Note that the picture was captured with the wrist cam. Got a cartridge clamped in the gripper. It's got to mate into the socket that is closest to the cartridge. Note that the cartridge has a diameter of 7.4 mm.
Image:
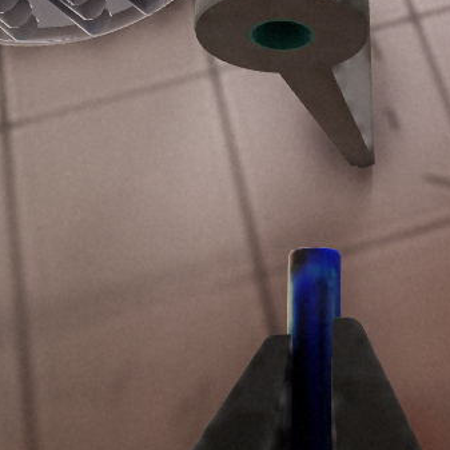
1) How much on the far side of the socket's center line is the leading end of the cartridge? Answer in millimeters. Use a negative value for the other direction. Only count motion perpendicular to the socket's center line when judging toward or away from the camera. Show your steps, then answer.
Leading end at (314, 250), socket at (281, 35)
Gap along the axis ≈ 30.5 mm
Pushed straight in, it lands at (315, 57)
Its miss has a component of 21.7 px away from the camera
Scale that way ≈ 3.0 px/mm
Offset = 21.7 / 3.0 = 7.2 mm
Answer: +7.2
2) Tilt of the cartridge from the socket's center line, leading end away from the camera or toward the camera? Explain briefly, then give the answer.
Leading end at (314, 250)
20 mm back along its center line: (314, 405)
If it were straight, that would be at (314, 405)
The difference has a component of 1.3 px away from the camera
At about 0.61 px/mm, that's 1.3 / 0.61 = 2.1 mm
Its back end leans asin(2.1 / 20) = 6° that way, so its leading end points toward the camera
Answer: toward
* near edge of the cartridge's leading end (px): (315, 246)
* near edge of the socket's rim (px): (281, 20)
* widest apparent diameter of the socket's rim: 60 px
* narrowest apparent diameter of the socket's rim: 28 px
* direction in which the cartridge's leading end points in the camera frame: [0.01, -0.92, 0.38]
